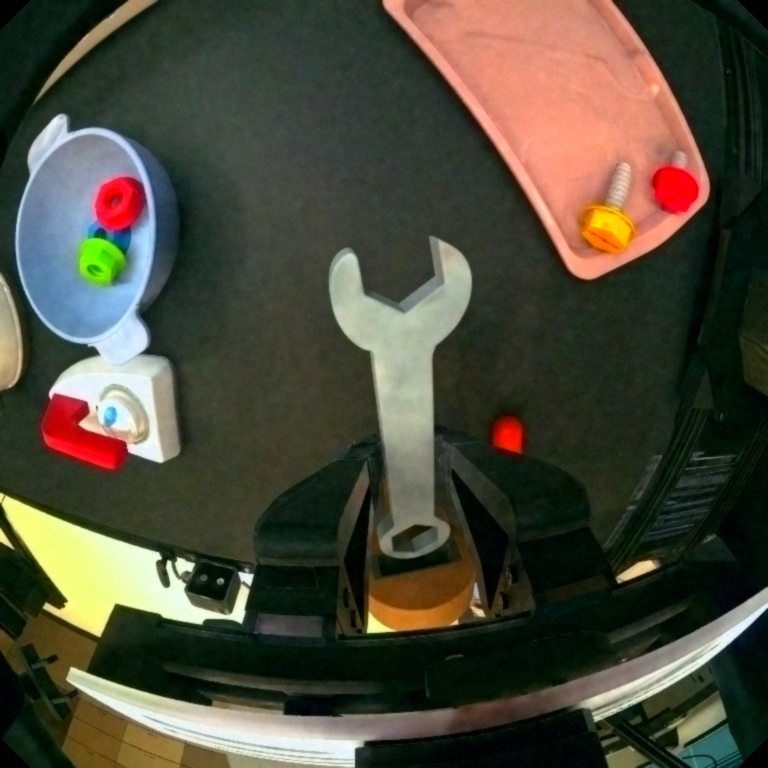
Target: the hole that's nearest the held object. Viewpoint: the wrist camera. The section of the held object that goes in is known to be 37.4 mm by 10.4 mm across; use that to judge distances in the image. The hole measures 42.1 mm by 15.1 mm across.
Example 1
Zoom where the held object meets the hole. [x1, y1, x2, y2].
[170, 270, 540, 640]
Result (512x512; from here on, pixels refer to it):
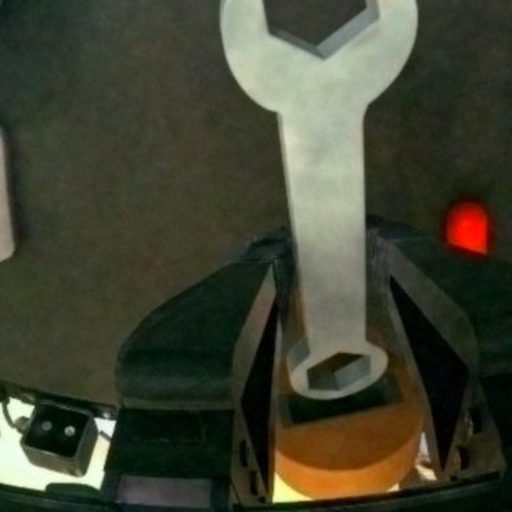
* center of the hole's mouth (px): (340, 400)
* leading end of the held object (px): (339, 387)
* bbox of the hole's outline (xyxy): [286, 375, 395, 424]
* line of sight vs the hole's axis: 37°
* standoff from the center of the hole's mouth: 3 mm
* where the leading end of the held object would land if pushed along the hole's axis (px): (339, 392)
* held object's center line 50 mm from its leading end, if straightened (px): (331, 298)

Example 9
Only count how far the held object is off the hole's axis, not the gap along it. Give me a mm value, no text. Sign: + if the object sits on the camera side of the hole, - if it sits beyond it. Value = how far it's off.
-4

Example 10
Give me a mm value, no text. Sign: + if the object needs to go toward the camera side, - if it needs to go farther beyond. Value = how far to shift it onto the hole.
4

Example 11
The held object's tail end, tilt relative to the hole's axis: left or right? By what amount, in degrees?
0°

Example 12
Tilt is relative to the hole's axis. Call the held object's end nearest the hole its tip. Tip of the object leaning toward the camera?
No

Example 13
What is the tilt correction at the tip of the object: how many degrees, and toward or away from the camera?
8° toward the camera

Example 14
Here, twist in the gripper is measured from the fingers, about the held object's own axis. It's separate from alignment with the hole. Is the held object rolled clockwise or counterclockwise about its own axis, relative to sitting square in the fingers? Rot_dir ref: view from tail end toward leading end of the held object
counterclockwise
